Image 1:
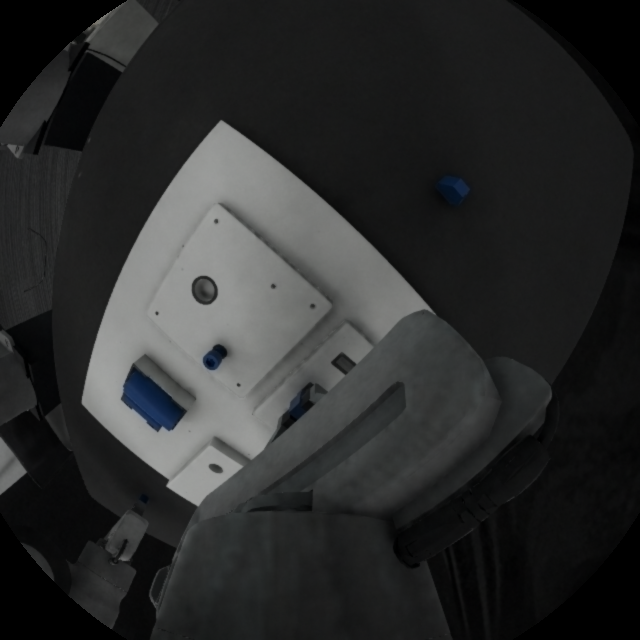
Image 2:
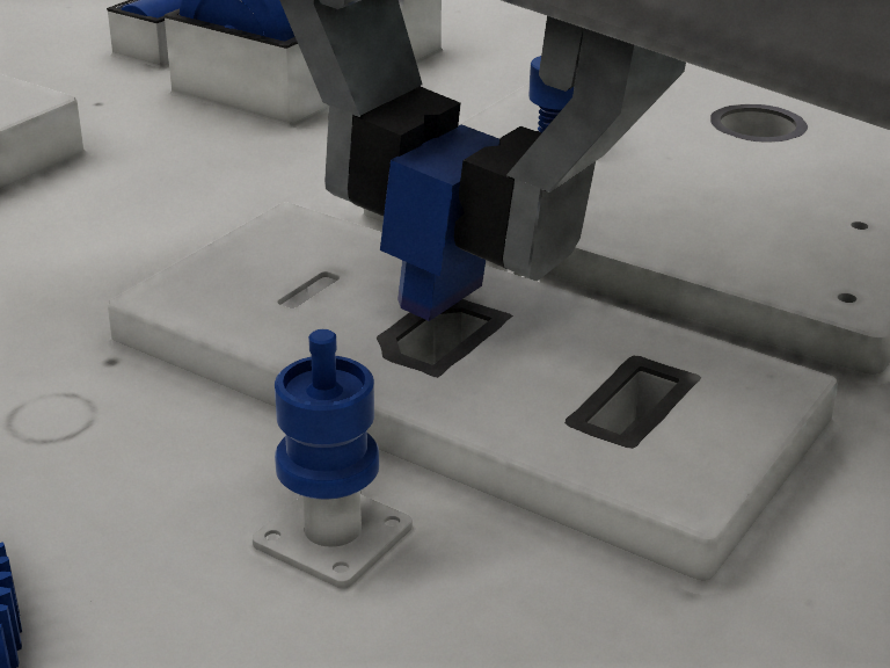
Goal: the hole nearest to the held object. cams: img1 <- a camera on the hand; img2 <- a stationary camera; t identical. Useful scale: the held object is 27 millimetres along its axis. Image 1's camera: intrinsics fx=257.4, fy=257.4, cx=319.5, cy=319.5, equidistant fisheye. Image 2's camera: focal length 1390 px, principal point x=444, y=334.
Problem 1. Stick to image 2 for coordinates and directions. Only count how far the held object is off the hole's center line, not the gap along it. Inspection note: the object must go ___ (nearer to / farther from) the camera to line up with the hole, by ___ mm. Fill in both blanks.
Nearer to, 6 mm
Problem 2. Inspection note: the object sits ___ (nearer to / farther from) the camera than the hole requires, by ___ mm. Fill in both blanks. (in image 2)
Farther from, 6 mm
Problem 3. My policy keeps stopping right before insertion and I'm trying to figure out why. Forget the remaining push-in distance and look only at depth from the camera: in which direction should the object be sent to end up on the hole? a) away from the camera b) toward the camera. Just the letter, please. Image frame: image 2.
b
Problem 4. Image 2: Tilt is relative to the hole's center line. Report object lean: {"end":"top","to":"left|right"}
{"end":"top","to":"right"}
